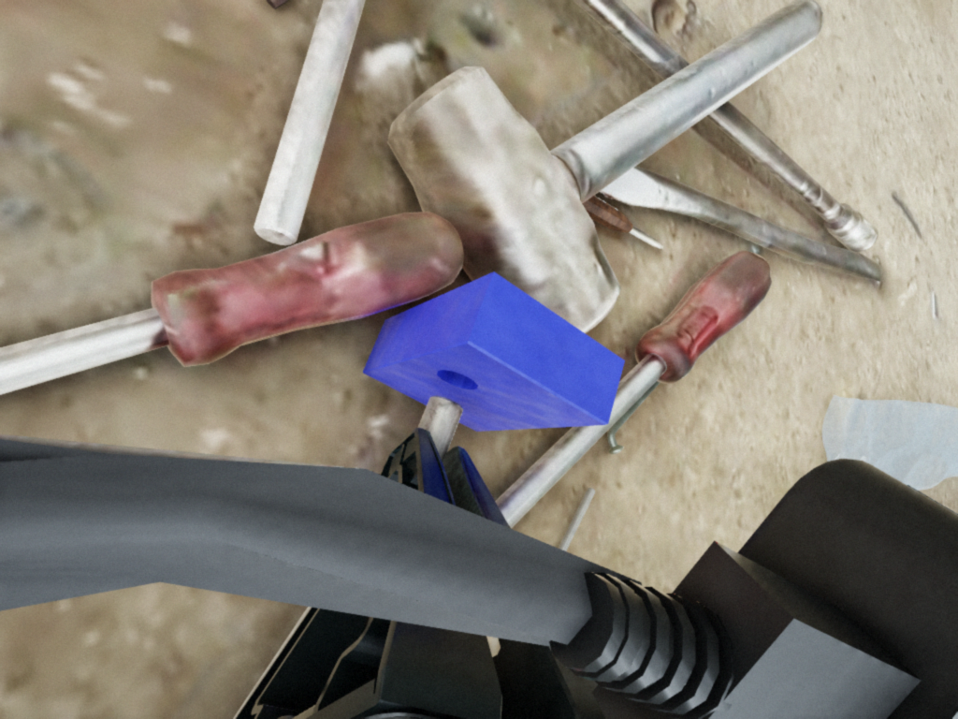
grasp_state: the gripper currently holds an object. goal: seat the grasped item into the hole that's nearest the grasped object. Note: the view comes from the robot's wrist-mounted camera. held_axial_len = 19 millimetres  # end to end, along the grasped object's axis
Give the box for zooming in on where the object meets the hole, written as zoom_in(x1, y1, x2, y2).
zoom_in(400, 350, 520, 470)
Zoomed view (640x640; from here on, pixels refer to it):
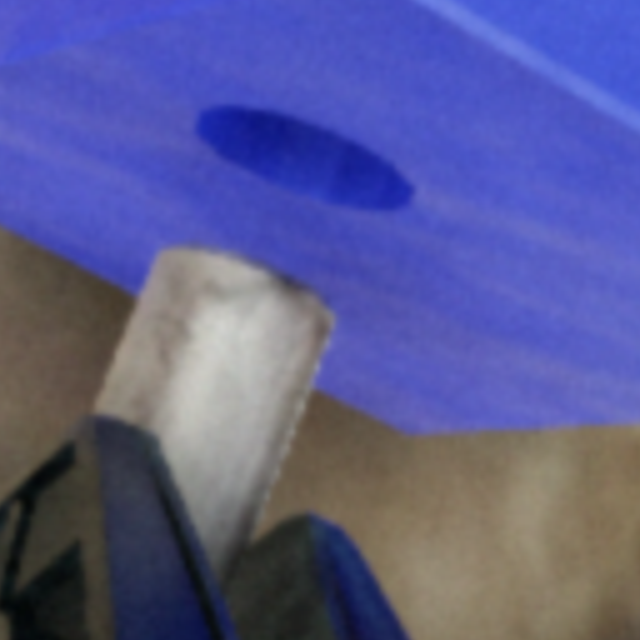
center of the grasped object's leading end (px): (251, 276)
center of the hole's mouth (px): (303, 159)
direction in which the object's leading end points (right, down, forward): [0.34, -0.89, 0.29]
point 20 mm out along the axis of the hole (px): (166, 529)
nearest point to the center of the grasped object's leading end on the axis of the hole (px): (268, 255)
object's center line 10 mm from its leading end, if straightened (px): (184, 456)
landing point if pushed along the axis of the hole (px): (286, 183)
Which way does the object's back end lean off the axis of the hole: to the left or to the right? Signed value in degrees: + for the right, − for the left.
-1
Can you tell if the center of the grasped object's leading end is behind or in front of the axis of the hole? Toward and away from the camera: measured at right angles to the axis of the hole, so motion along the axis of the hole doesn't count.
behind
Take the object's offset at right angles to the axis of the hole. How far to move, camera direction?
4.9 mm toward the camera.
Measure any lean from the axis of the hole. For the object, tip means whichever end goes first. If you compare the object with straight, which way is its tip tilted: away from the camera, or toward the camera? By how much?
Toward the camera, 3 degrees
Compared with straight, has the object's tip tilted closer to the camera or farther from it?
Closer to the camera.
